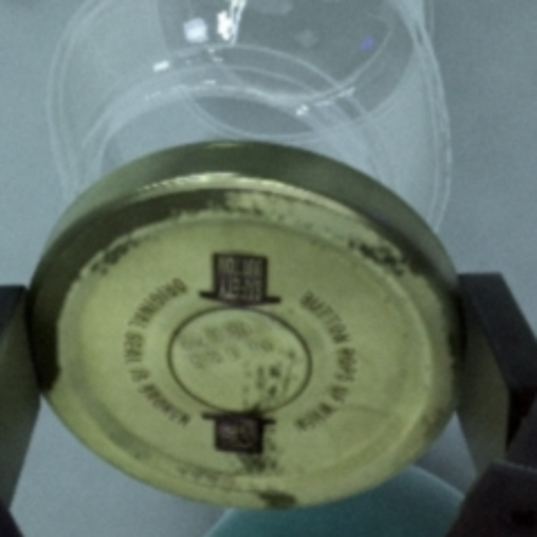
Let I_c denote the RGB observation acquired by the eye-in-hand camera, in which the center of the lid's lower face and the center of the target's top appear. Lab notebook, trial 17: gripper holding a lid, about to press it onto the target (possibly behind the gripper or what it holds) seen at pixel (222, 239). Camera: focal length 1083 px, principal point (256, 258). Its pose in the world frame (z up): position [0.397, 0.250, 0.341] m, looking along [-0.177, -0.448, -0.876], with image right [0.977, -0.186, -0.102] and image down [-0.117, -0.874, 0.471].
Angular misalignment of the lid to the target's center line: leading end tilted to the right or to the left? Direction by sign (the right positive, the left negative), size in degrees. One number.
-2
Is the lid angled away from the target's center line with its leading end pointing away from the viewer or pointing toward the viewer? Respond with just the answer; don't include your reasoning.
toward
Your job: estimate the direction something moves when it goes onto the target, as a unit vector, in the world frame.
[0.00, 0.00, -1.00]
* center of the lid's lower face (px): (247, 324)
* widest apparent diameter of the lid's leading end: 431 px
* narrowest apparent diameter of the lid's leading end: 328 px
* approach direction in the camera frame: [0.10, -0.47, 0.88]
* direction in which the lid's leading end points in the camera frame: [0.10, -0.60, 0.80]
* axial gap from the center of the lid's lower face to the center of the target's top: 27 mm
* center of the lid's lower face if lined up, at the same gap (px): (200, 317)
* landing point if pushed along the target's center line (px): (264, 245)
